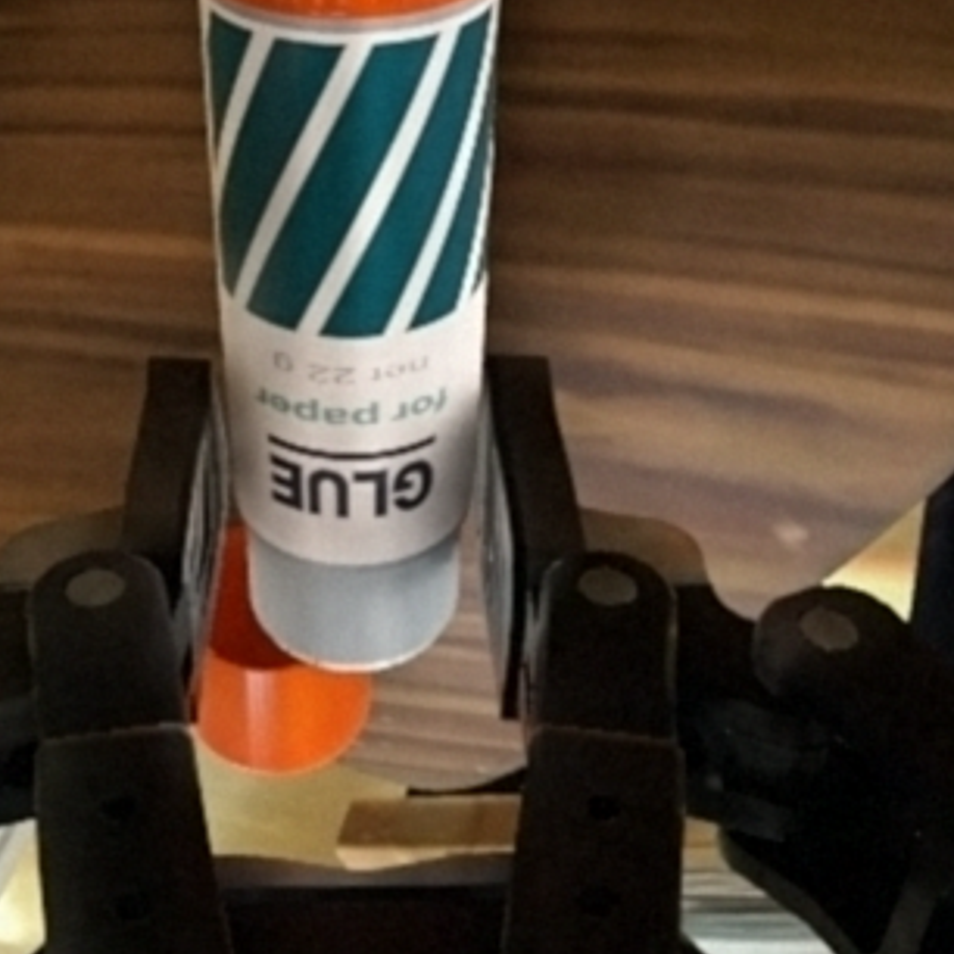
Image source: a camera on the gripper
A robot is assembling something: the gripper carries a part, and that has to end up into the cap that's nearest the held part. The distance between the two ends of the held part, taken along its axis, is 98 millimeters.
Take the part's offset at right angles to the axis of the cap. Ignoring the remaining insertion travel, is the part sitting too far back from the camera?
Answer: No.

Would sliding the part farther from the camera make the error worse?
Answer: No

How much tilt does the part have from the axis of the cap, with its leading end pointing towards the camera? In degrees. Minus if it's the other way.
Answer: 5

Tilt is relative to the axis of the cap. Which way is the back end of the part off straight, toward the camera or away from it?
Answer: Away from the camera, by 5°.

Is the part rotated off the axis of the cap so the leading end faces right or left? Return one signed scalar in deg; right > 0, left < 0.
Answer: 1

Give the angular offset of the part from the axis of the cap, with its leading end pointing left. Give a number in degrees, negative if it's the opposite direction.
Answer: -1

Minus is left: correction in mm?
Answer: -10.3 mm

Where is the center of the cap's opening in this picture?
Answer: (272, 590)

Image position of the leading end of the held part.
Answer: (354, 607)

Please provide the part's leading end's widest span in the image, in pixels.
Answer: 188 px

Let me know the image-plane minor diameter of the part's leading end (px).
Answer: 134 px

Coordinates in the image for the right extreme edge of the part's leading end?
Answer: (449, 604)

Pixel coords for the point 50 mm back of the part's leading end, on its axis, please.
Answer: (350, 252)

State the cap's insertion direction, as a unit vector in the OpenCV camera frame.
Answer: [0.00, 0.59, 0.81]

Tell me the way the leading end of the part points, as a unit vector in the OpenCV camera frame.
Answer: [0.01, 0.67, 0.75]

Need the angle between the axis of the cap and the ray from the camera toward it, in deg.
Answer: 40 deg

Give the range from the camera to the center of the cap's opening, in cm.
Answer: 21.9 cm

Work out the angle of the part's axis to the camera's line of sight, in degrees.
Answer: 45 deg

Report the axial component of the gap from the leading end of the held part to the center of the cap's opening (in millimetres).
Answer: 17.2 mm

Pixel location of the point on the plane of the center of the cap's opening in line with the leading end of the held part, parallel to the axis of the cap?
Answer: (353, 692)
